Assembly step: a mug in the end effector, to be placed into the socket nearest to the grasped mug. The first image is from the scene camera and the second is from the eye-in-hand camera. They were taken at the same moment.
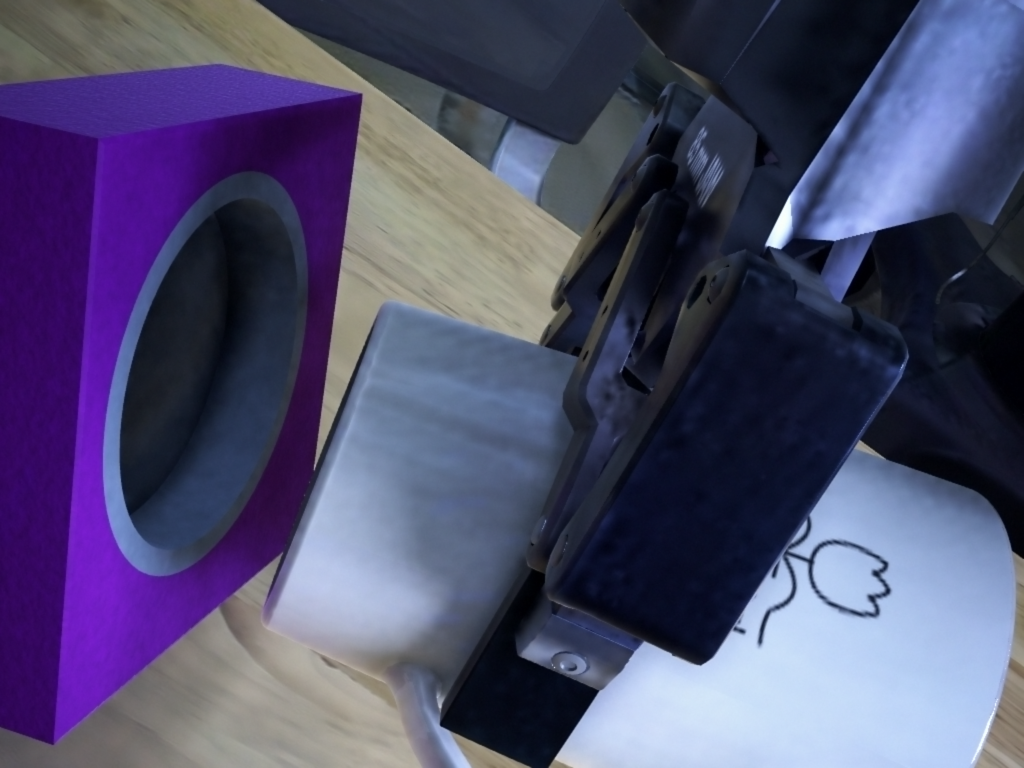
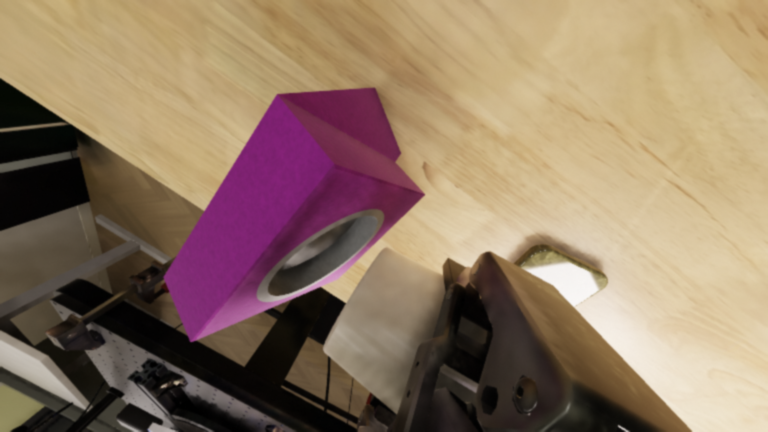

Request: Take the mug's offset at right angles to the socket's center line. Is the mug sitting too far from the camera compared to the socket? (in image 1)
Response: No
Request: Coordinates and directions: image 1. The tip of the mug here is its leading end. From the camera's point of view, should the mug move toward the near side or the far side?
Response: Toward the far side.
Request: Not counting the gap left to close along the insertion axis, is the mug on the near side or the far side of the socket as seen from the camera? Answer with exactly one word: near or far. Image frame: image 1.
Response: near
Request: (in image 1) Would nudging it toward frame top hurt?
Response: No
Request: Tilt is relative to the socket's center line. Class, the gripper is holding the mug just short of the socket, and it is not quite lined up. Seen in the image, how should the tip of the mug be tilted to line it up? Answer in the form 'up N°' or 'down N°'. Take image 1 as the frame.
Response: down 6°
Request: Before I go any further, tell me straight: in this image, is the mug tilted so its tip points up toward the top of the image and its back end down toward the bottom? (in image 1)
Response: Yes
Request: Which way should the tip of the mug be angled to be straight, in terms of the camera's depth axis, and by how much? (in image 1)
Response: Away from the camera, 21°
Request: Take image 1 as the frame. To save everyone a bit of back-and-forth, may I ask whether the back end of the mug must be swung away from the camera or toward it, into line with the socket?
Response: Toward
